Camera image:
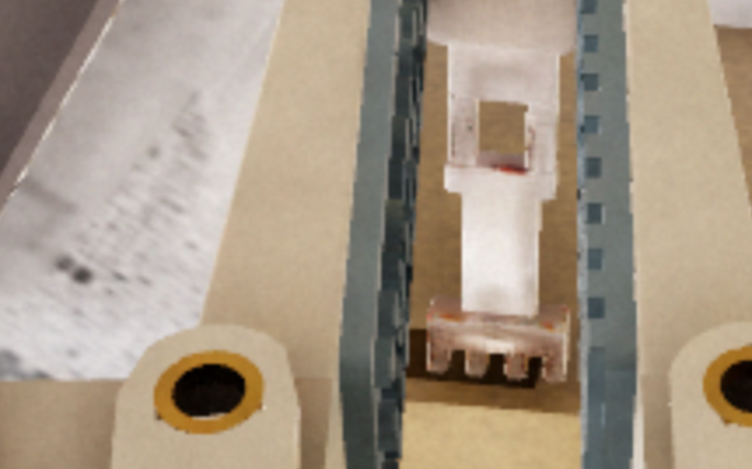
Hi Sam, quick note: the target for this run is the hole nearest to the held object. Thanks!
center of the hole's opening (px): x=453, y=356
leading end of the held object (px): x=497, y=367
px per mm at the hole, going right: 11.0
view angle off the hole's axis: 52°
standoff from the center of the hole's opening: 0.6 mm
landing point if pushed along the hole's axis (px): x=497, y=372
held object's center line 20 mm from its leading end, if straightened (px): x=499, y=185
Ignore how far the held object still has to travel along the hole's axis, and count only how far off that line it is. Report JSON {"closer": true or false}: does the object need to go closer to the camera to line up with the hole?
{"closer": false}
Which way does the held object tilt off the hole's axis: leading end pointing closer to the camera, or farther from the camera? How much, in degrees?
0°
